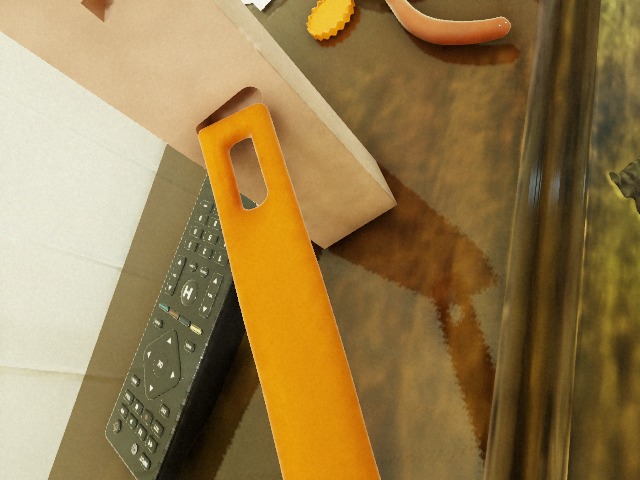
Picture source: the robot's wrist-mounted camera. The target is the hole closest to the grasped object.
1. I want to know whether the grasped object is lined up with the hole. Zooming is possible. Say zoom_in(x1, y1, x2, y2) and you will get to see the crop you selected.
zoom_in(40, 20, 410, 390)
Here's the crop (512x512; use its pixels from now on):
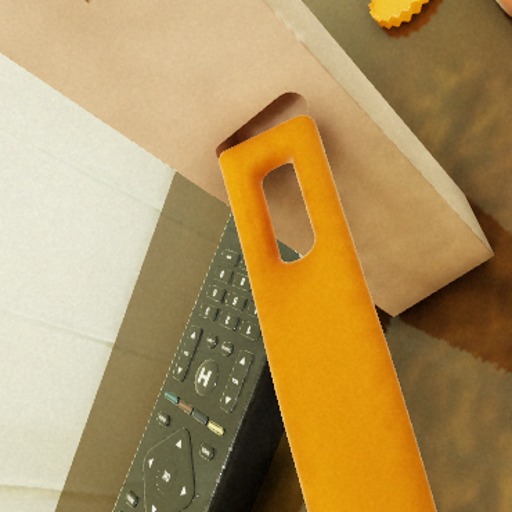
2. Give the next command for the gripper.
Tilt the grasped object's back end 11 degrees to the near side, pivoting on its leading end. Turn it 12 degrees counterclockwise, as seen from its back end. Shift the grasped object 0.6 mm to the far side. Then push it straight in.
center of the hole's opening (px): [262, 131]
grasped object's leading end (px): [265, 136]
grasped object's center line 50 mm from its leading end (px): [325, 348]
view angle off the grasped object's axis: 49 degrees
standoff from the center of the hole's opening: 2.6 mm
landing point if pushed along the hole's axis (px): [263, 129]
